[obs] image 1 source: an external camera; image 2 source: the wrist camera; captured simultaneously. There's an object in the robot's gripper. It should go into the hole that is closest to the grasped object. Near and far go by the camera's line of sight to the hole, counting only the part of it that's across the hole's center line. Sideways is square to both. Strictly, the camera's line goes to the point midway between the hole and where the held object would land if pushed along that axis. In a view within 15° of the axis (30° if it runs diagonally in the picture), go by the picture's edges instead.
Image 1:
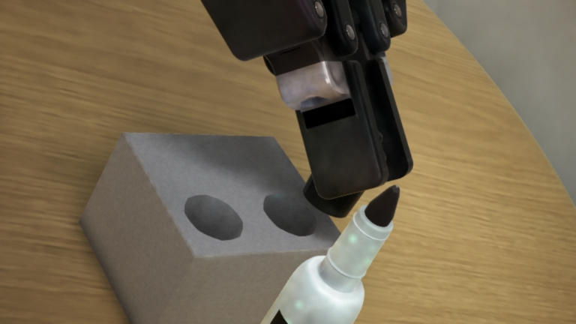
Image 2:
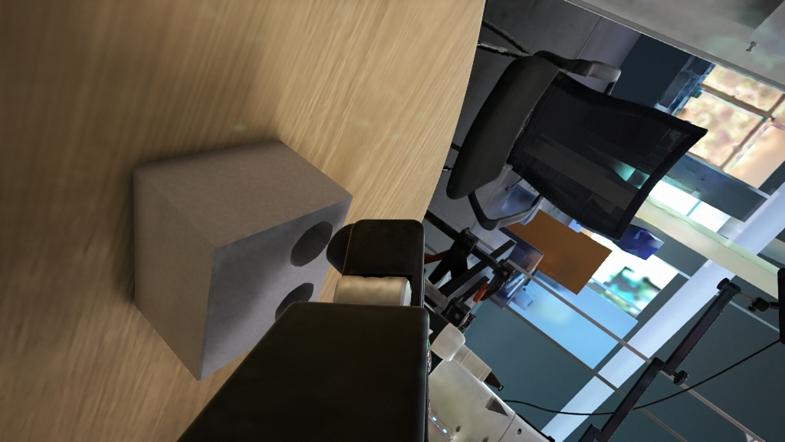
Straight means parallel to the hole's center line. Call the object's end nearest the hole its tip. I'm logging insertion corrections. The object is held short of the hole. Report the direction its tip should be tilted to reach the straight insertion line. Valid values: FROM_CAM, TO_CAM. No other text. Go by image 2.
TO_CAM
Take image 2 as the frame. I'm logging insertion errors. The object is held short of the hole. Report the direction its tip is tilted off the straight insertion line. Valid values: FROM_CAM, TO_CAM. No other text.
FROM_CAM
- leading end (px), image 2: (344, 243)
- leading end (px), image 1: (324, 202)
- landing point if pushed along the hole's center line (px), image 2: (325, 227)
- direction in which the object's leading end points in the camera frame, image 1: [-0.48, 0.81, 0.35]
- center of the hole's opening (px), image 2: (312, 244)
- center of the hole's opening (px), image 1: (290, 214)
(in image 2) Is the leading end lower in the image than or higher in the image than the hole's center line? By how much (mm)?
higher, 7 mm
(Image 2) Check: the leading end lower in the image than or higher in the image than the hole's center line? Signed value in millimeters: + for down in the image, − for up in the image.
-7
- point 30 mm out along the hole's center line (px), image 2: (376, 299)
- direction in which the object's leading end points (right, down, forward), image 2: [-0.70, -0.49, 0.52]
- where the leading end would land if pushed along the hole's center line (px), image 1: (310, 224)
